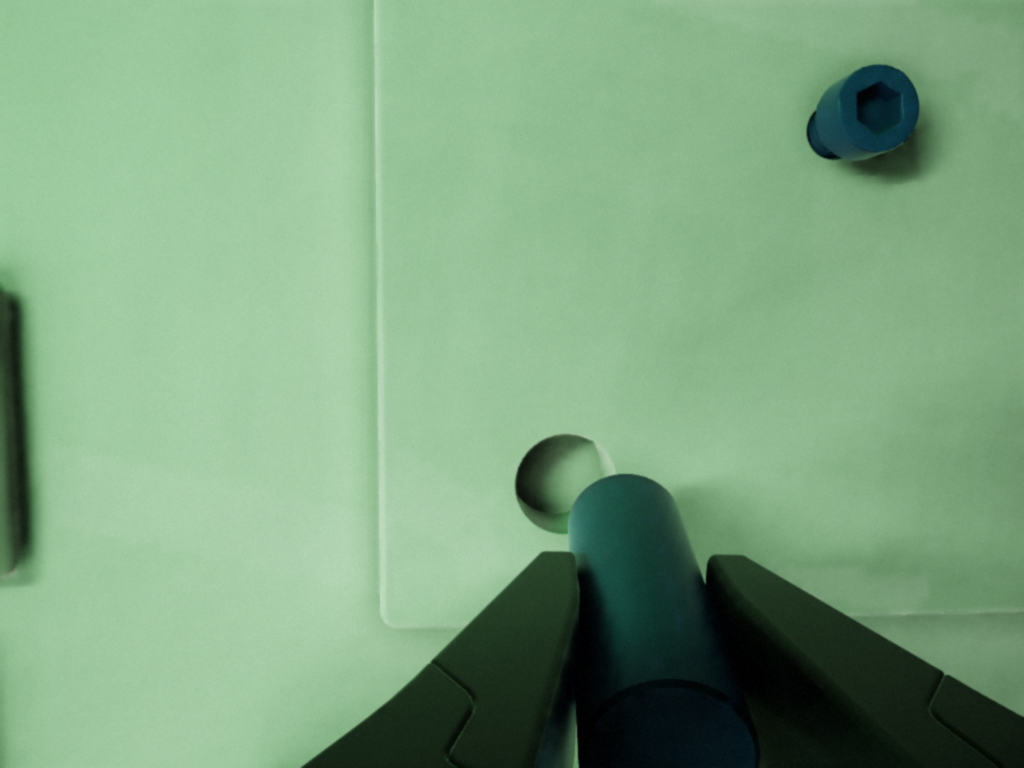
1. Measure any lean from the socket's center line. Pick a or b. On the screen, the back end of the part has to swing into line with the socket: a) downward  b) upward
b

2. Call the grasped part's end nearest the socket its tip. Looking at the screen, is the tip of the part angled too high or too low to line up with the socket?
Too high

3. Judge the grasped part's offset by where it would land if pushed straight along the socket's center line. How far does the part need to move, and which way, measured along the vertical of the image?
1.2 mm toward the top

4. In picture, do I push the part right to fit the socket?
No

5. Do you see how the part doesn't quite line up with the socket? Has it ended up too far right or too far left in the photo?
It's ended up too far right.

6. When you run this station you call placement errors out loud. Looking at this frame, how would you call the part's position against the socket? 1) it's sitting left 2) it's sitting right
2

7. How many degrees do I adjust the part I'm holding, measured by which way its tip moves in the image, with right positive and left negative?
-7°

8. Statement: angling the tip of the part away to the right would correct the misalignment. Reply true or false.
false

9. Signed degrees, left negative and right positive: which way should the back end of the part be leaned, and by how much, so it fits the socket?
+7°
